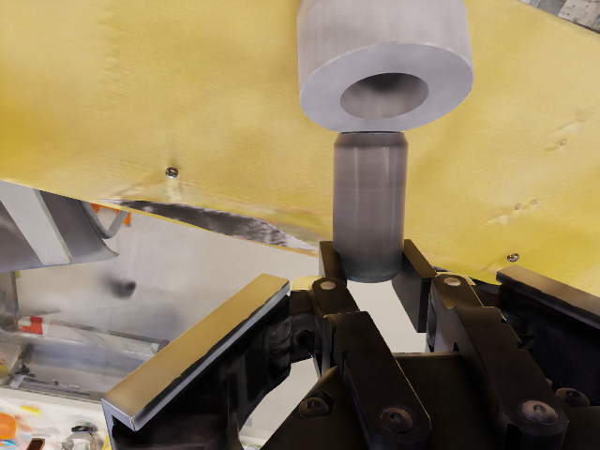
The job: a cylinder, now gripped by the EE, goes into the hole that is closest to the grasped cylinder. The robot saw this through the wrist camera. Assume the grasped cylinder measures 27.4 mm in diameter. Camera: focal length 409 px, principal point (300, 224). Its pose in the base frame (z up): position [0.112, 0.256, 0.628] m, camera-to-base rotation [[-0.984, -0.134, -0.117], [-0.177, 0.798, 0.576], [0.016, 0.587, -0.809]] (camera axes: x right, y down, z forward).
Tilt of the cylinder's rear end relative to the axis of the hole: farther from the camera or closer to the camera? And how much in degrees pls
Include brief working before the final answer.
If it were straight, the cylinder would be seen about 65° from end-on
It's seen about 93° from end-on
Its rear end leans 93 - 65 = 28° farther from the camera, so its leading end points closer to the camera
Final answer: Farther, 28°

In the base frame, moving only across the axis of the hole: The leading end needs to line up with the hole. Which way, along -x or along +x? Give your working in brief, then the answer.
Move right ≈ 5.5 mm, along [-0.93, -0.34, 0.14]
Move farther from the camera ≈ -0.1 mm, along [-0.35, 0.69, -0.64]
x: 5.5 × -0.93 + -0.1 × -0.35 = -5.1 mm
Final answer: -x

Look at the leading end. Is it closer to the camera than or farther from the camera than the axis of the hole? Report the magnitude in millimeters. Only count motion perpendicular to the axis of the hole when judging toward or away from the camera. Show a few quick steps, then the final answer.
Leading end at (370, 132), hole at (383, 98)
Gap along the axis ≈ 13.0 mm
Pushed straight in, it lands at (368, 100)
Its miss has a component of 0.1 px farther from the camera
Scale that way ≈ 1.39 px/mm
Offset = 0.1 / 1.39 = 0.1 mm
Final answer: Farther, 0.1 mm

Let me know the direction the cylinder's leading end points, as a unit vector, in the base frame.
[0.18, -0.92, -0.35]

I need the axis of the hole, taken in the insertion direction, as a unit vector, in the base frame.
[0.12, -0.64, -0.76]

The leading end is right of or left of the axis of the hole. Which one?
Left

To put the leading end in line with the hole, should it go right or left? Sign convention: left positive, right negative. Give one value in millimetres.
-5.5

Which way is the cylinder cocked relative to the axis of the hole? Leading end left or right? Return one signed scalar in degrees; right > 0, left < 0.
6

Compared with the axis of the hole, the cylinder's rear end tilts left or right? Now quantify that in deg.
Left, 6°
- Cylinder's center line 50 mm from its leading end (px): (367, 261)
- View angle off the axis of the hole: 60°
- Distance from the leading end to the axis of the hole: 5.5 mm
